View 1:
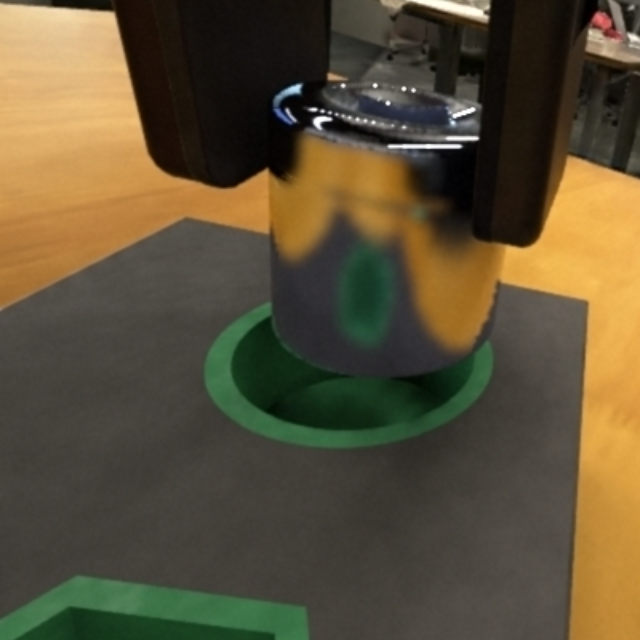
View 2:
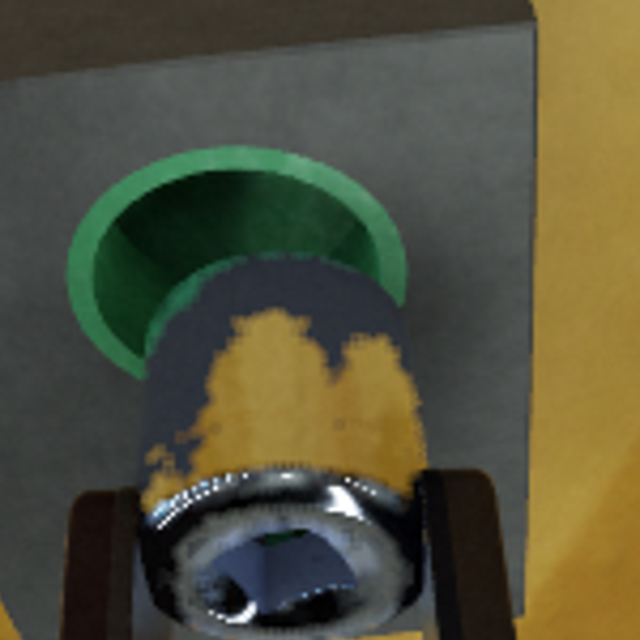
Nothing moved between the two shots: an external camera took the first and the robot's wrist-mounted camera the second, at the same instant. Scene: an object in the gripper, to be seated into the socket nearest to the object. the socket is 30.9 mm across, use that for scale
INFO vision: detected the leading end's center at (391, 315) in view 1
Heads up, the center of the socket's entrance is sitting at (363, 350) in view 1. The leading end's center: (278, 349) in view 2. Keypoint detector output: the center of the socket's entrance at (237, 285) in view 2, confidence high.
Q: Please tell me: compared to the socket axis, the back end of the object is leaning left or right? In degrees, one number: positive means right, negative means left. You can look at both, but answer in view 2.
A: -1
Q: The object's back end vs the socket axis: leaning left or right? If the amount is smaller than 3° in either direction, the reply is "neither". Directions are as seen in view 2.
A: neither
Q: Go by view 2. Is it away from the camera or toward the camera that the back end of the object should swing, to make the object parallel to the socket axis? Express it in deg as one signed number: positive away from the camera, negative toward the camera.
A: 0
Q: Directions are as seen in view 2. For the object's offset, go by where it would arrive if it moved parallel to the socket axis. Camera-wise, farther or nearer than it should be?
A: Farther
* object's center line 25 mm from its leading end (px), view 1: (404, 132)
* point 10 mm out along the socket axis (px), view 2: (238, 353)
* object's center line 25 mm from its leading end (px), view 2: (284, 549)
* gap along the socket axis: 8.1 mm
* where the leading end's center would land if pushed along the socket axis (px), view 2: (275, 295)
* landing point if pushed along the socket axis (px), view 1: (386, 364)
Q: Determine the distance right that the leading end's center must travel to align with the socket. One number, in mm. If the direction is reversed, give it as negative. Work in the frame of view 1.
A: -3.1
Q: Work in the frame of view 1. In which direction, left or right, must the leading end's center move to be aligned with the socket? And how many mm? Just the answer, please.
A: left, 3.1 mm
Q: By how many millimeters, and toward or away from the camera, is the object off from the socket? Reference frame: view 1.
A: 3.1 mm toward the camera.
